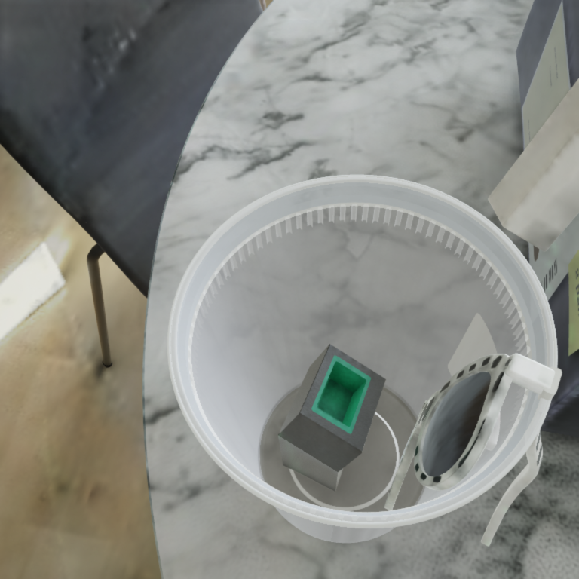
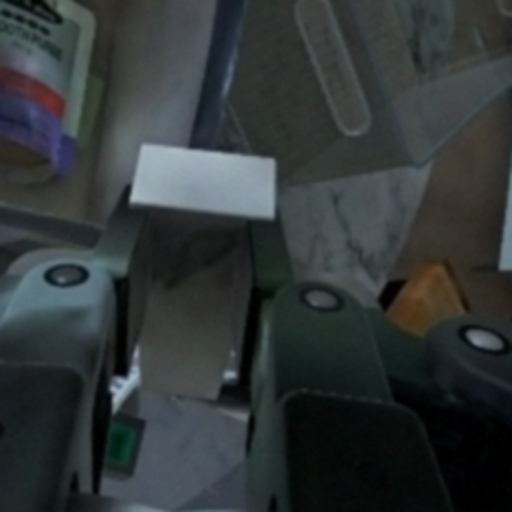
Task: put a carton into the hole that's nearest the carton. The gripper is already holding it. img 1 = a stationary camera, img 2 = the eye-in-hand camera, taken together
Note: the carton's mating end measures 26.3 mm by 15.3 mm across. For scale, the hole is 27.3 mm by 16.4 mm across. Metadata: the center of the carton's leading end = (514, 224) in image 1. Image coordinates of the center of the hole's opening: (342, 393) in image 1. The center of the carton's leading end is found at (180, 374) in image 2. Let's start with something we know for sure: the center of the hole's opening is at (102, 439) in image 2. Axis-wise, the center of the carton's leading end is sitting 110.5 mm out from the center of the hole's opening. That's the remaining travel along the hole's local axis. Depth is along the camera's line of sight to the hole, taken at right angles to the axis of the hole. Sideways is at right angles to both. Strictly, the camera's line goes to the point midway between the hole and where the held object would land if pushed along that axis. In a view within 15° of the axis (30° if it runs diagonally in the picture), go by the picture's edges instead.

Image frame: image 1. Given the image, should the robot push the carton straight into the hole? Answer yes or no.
No. Swing the carton's back end 7.0° down in the image and 18.3° towards the camera, pivoting on its leading end. Turn it 5.1° clockwise, as seen from its back end. Then guide it straight in.

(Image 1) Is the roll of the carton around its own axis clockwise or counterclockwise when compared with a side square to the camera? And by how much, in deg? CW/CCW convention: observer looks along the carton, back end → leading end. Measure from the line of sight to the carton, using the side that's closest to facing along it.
Counterclockwise, 21.4°
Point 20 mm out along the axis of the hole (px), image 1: (365, 370)
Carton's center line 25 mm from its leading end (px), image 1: (570, 154)
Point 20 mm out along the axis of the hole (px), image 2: (112, 430)
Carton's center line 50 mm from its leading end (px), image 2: (188, 302)
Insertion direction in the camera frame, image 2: [-0.37, 0.44, 0.82]
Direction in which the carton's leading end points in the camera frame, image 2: [-0.04, 0.53, 0.85]
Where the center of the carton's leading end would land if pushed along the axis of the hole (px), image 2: (102, 438)
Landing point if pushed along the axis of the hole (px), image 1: (343, 392)
